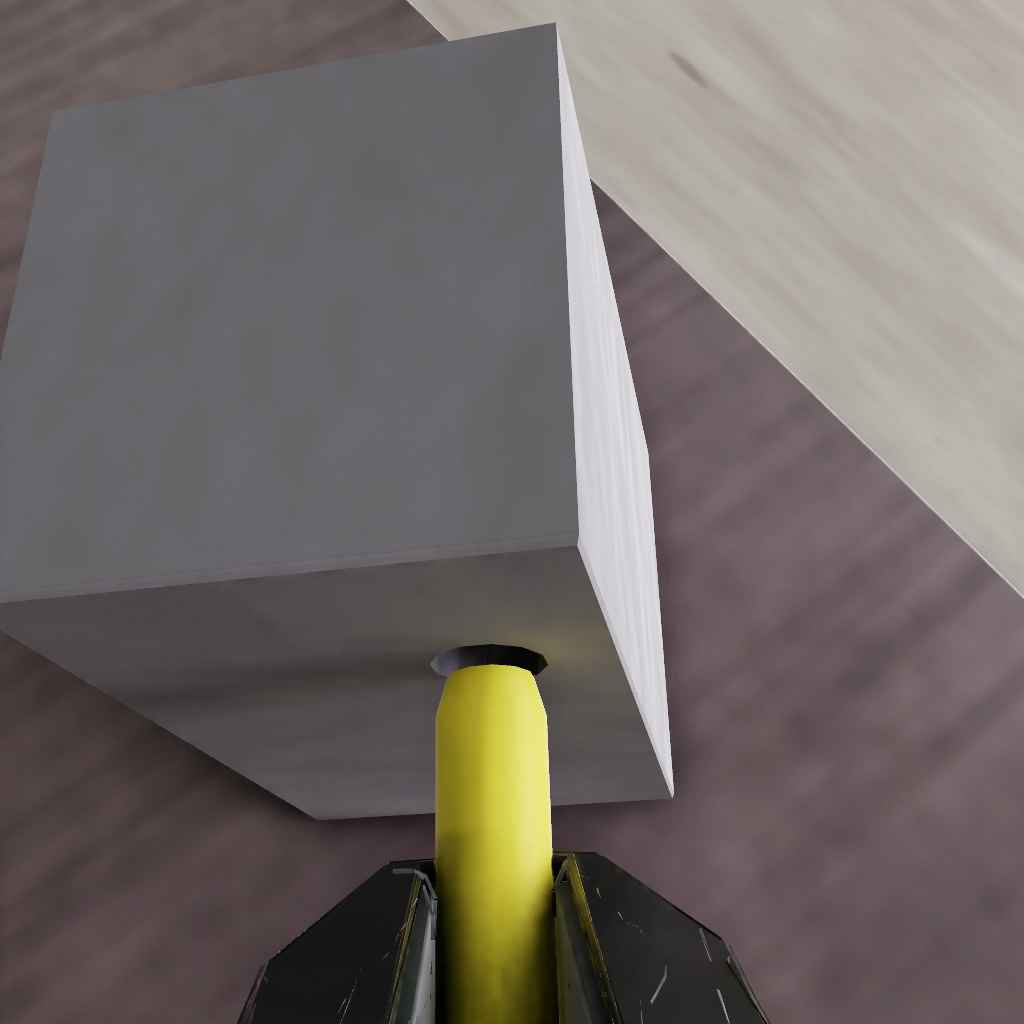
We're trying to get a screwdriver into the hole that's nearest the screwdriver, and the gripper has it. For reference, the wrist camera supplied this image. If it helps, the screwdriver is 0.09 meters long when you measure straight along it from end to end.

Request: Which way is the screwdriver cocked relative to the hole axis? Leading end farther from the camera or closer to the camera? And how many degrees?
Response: Closer, 1 degree
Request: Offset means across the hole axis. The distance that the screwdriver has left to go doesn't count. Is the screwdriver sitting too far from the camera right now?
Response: No
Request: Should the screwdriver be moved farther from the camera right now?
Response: Yes
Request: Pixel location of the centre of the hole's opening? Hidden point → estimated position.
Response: (489, 664)
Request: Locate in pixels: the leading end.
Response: (490, 678)
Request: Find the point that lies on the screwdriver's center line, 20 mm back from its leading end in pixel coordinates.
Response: (496, 956)
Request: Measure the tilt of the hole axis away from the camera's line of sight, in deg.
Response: 71 degrees
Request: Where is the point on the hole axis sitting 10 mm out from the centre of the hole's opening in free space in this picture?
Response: (489, 792)
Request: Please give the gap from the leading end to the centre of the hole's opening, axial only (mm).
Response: 1.7 mm
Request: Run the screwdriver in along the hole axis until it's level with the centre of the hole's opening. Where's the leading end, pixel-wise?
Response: (490, 657)
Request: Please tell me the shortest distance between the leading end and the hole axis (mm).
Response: 1.7 mm
